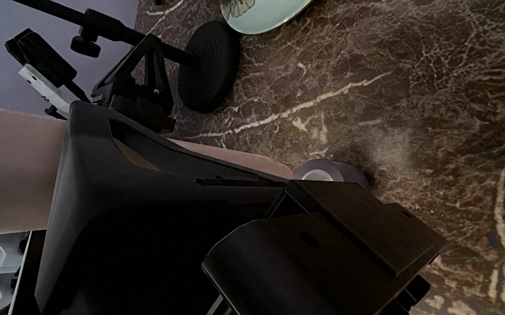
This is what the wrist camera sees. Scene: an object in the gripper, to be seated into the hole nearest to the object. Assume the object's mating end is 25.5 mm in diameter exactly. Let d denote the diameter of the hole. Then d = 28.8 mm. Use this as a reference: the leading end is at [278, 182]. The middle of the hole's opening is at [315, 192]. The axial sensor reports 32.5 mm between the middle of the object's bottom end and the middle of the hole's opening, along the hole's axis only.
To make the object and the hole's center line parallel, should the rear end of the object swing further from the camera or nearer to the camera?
further

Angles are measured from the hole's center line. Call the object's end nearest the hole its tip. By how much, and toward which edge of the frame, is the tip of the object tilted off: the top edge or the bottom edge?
3° toward the top edge

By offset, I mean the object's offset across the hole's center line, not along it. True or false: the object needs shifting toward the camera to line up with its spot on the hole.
True

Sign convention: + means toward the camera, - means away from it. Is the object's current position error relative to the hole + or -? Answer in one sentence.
The error is -.

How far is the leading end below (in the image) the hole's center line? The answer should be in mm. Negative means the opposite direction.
-3.9
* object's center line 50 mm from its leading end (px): [230, 180]
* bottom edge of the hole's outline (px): [313, 212]
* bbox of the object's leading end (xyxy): [262, 162, 295, 201]
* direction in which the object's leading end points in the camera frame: [0.57, 0.08, 0.81]
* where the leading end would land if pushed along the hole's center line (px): [309, 186]
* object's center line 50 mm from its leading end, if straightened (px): [216, 174]
